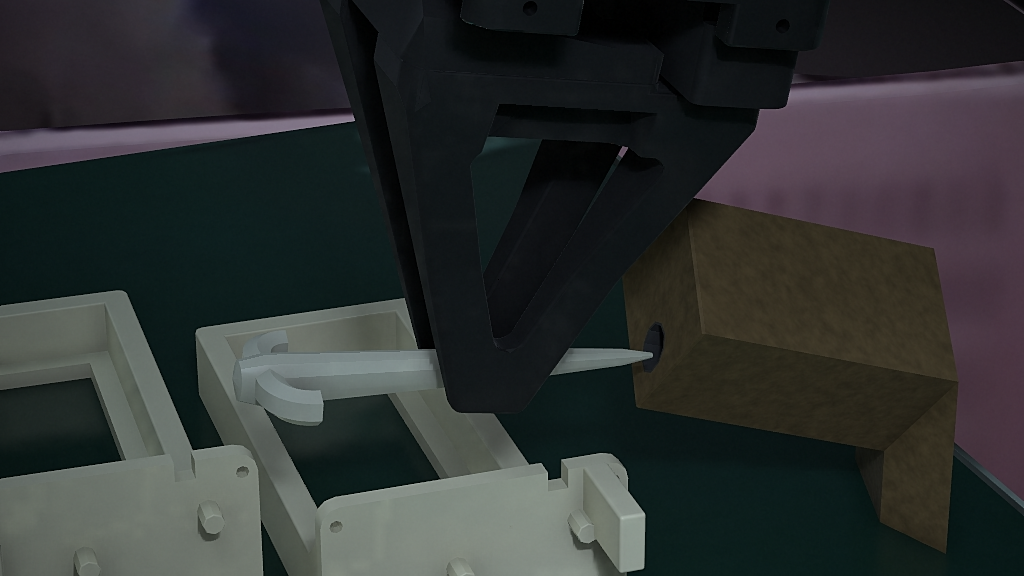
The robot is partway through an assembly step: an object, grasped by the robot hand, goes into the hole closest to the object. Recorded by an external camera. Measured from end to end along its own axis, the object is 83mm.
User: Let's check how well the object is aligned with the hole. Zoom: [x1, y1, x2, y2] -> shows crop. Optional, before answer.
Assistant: [540, 270, 760, 490]
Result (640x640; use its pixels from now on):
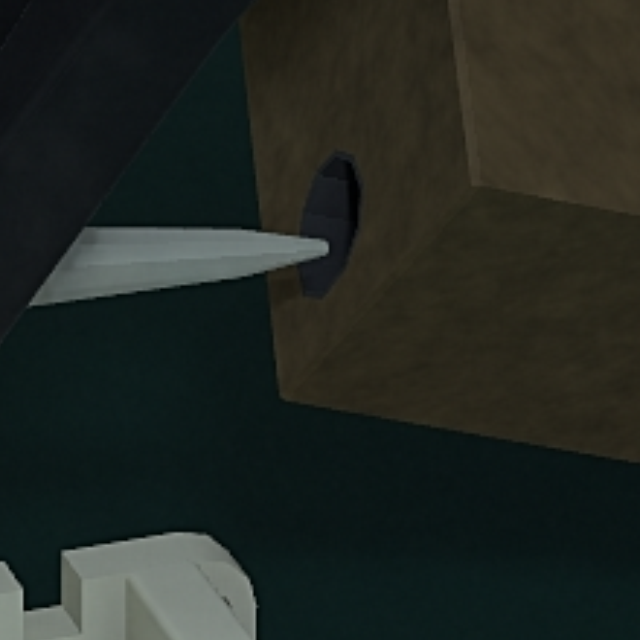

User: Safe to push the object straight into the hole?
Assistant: Not yet. Swing the object's tail end 13 degrees toward the top of the picture and 5 degrees toward the viewer, pivoting on its leading end. Shift the object 1 mm toward the top of the picture and 7 mm away from the viewer. Then push it straight in.

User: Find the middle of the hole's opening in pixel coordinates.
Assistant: (328, 226)

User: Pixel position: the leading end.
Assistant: (325, 247)

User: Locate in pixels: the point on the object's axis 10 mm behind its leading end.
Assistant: (185, 256)

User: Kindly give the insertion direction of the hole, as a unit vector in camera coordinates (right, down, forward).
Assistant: [0.91, 0.17, 0.38]

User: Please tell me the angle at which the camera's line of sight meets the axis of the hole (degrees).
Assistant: 65 degrees

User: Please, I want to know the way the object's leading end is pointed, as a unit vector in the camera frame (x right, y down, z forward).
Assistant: [0.95, -0.05, 0.30]

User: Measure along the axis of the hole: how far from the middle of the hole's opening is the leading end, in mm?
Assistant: 3 mm

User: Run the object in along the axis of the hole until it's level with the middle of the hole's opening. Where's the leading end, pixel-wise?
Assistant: (370, 256)

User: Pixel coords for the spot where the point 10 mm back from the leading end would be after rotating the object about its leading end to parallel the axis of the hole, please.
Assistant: (192, 223)

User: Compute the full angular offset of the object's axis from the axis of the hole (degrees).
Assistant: 14 degrees
